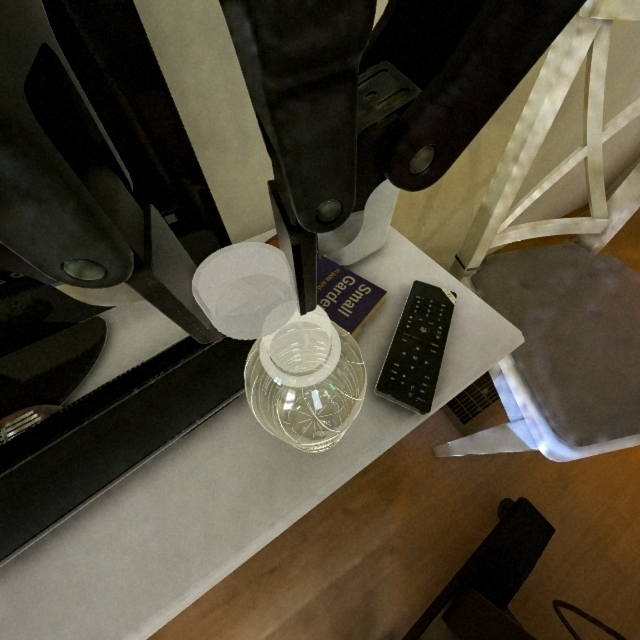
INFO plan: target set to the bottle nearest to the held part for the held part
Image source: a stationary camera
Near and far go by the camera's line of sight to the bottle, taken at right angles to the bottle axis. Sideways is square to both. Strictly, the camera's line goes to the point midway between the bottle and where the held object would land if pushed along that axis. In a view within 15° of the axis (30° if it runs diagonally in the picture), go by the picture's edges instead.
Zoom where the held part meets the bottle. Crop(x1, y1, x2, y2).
crop(170, 200, 420, 450)
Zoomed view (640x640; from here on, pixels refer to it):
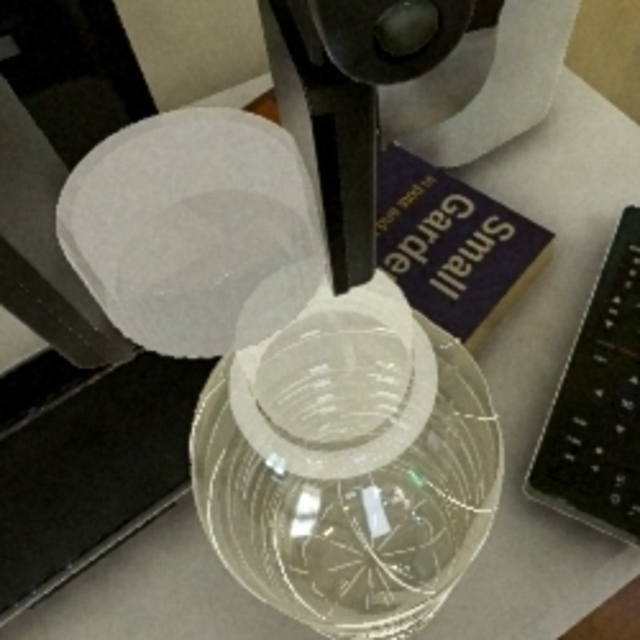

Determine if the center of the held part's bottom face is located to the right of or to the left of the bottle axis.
Left

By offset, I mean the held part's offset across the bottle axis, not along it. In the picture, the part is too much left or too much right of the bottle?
Too much left

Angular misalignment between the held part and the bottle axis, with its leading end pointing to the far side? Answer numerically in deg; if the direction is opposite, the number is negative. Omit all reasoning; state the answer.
-2

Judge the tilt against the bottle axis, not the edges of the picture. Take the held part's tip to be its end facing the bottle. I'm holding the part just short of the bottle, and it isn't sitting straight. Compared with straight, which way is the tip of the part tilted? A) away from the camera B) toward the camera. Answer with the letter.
B

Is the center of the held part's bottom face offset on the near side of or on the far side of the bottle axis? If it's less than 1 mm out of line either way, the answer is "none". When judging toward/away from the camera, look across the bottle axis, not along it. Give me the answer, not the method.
Far side

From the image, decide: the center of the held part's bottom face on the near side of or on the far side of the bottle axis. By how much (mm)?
11 mm to the far side

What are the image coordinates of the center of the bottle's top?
[324, 328]

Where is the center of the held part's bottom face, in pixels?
[215, 260]

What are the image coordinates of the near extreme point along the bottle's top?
[353, 407]

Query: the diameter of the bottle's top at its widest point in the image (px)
181

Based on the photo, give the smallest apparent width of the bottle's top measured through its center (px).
155

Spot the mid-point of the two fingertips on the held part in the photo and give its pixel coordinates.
[222, 266]

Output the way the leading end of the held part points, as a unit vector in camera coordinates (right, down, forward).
[0.03, 0.55, 0.83]

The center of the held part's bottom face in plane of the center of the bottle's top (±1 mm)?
No

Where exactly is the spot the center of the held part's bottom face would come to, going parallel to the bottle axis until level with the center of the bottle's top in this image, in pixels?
[228, 289]

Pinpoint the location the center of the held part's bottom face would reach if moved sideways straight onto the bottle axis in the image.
[318, 301]
